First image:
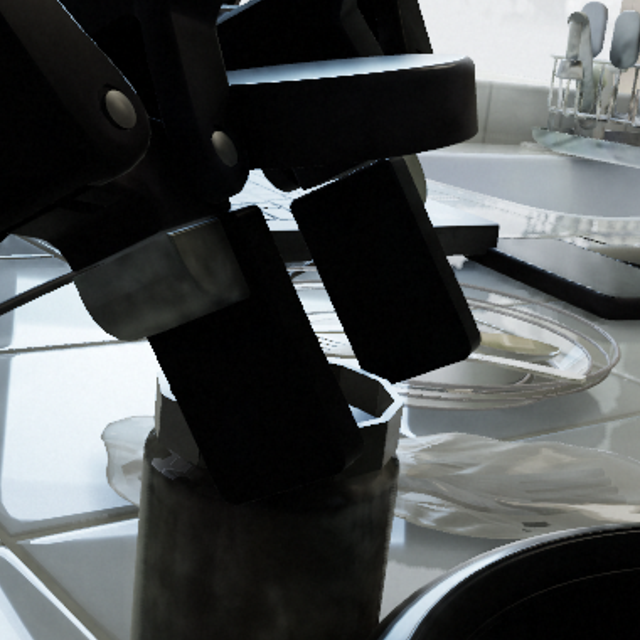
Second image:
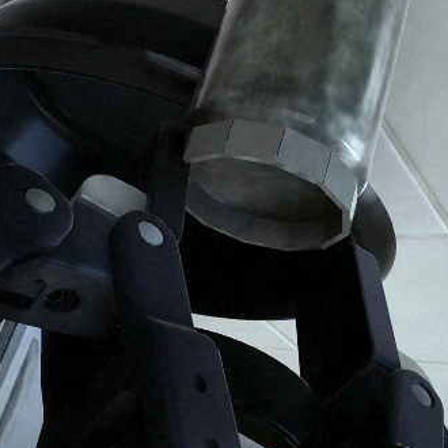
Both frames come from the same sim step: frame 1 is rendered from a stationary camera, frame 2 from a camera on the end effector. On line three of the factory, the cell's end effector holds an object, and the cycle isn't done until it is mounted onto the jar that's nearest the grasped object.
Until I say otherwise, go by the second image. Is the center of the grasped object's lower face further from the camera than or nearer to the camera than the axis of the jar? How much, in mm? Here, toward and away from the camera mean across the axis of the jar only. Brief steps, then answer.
The second image: leading end at (204, 388), jar at (257, 206)
The first image: leading end at (327, 144), jar at (281, 387)
Let g be the gap along the axis, d the offset away from the second image's camera, and s the offset to the right in the second image
s ≈ 0.2 mm
In the second image it looks 35.5 mm out along the axis: 0.89 g + 0.45 d = 35.5
In the first image it looks 3.0 mm across the axis (right is positive): 1.0 d + 0.01 s = 3.0
Solving: g = 38.4 mm, d = 3.0 mm
Answer: 3.0 mm further

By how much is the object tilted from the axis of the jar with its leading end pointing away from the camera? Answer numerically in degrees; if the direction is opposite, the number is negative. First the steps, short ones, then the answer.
Leading end at (204, 388)
10 mm back along its center line: (189, 438)
If it were straight, that would be at (189, 441)
The difference has a component of 1.9 px nearer to the camera
At about 0.92 px/mm, that's 1.9 / 0.92 = 2.1 mm
Its tail end leans asin(2.1 / 10) = 12° that way, so its leading end points further from the camera
Answer: 12

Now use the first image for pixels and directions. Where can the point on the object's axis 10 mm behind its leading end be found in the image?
(320, 76)

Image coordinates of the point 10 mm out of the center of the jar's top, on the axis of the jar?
(287, 325)

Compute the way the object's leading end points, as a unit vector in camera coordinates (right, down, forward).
[0.09, 0.95, 0.28]

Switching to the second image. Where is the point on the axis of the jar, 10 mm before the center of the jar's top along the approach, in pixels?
(244, 249)

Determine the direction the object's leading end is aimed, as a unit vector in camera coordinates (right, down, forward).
[0.29, -0.74, 0.60]

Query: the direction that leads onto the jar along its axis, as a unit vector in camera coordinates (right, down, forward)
[0.29, -0.85, 0.43]

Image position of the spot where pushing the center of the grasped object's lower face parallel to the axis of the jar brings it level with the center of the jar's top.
(256, 212)

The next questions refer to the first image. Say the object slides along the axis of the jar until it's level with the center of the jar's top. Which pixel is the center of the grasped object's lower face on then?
(300, 388)
